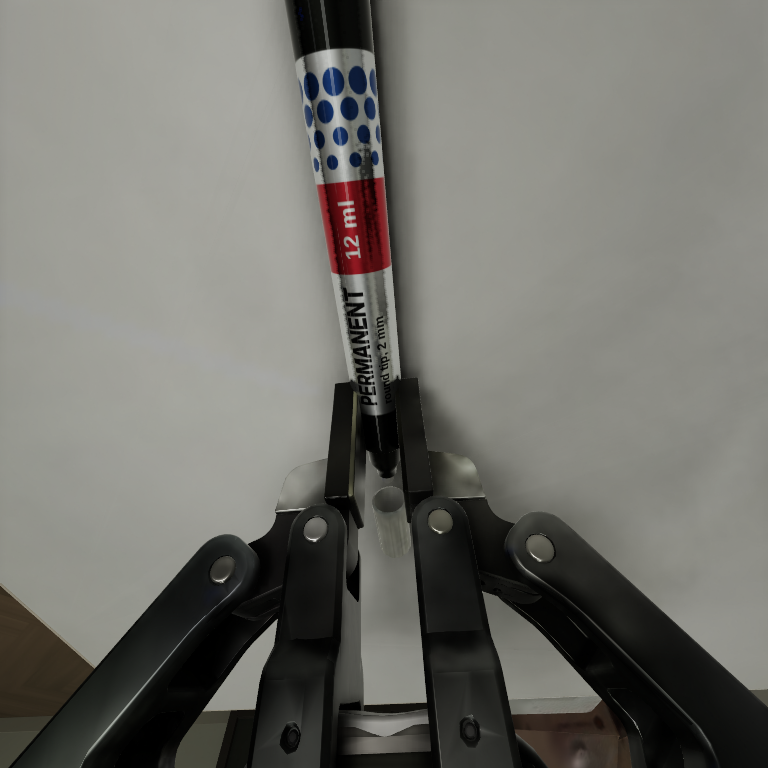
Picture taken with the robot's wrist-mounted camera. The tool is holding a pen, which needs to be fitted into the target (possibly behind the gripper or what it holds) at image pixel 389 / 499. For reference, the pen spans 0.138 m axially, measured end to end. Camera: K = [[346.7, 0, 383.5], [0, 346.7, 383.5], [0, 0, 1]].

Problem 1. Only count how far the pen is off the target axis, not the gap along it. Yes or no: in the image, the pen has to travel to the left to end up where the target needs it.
Yes
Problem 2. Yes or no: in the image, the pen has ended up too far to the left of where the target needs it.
No
